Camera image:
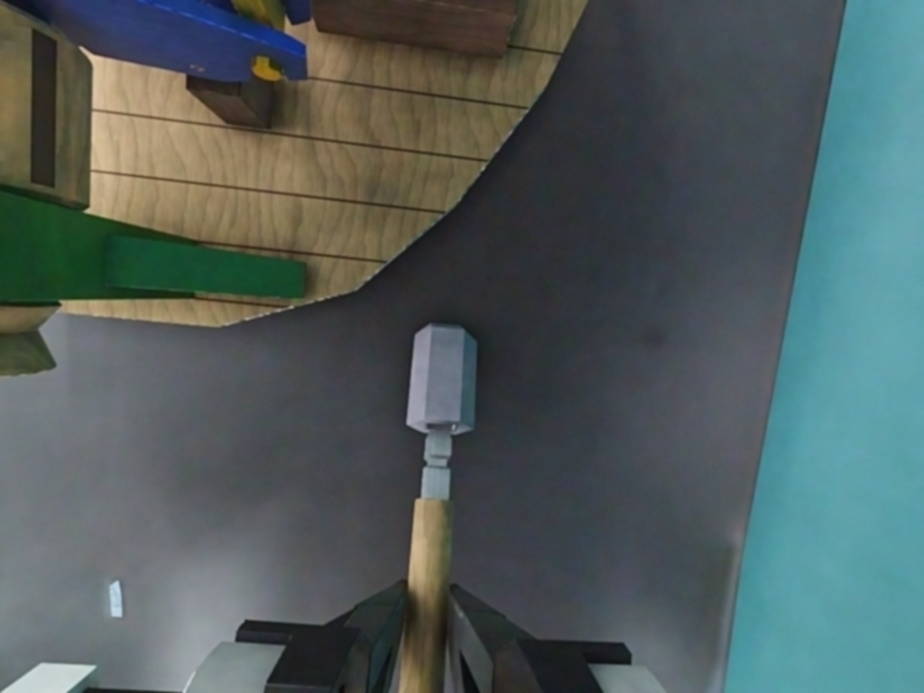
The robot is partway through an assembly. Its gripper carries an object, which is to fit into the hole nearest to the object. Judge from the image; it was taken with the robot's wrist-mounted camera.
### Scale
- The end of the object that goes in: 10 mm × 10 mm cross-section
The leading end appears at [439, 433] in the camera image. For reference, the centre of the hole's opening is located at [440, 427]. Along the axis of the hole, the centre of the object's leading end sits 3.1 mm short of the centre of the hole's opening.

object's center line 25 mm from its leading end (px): [434, 498]
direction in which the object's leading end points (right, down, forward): [0.04, -0.90, 0.44]
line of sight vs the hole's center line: 76.8°
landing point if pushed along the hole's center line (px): [439, 425]
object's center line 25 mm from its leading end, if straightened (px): [434, 498]
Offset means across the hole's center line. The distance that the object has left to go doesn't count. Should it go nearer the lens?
No
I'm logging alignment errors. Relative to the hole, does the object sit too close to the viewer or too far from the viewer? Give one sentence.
It sits too close to the viewer.
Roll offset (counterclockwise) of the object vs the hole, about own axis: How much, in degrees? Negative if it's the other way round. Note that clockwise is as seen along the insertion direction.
0.0
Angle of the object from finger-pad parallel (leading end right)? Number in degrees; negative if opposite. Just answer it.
-0.8
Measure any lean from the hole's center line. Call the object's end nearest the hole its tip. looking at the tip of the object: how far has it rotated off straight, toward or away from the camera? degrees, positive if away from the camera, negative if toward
+2.9°
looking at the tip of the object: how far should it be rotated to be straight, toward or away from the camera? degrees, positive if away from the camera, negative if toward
-2.9°
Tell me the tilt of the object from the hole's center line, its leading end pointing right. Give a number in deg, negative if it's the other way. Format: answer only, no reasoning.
0.2
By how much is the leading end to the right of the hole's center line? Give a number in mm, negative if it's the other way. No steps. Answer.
-0.4
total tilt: 2.9°
